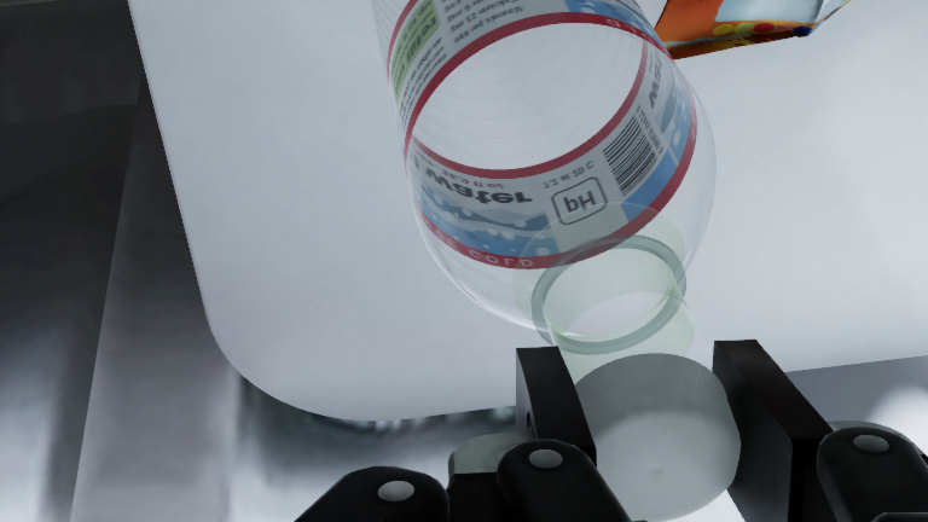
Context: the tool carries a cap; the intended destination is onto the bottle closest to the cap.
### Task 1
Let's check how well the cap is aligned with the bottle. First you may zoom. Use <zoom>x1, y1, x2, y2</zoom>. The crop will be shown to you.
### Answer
<zoom>430, 182, 770, 522</zoom>
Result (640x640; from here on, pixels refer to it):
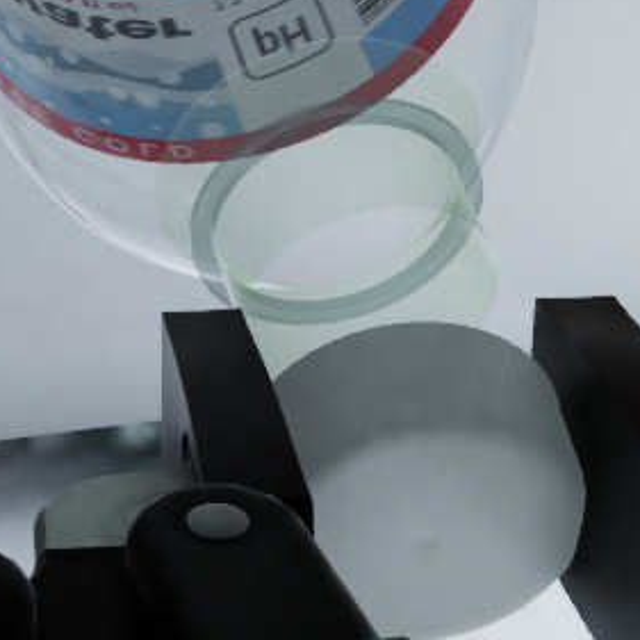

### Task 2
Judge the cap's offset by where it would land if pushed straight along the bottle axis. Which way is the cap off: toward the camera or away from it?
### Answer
Away from the camera, 1.8 mm.

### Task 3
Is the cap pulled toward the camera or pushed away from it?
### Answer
pushed

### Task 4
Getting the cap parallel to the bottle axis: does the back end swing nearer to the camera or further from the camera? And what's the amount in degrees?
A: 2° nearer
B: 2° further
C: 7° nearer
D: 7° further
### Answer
D

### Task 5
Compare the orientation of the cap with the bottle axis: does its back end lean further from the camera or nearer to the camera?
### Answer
nearer

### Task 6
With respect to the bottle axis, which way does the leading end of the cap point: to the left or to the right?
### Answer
right

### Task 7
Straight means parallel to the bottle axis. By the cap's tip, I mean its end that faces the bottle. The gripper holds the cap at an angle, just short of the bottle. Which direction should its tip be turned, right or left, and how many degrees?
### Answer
Left, 4 degrees
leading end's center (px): [399, 442]
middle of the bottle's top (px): [338, 222]
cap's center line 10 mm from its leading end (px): [422, 530]
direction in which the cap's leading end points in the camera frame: [-0.05, -0.59, 0.81]
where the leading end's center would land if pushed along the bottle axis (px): [324, 241]
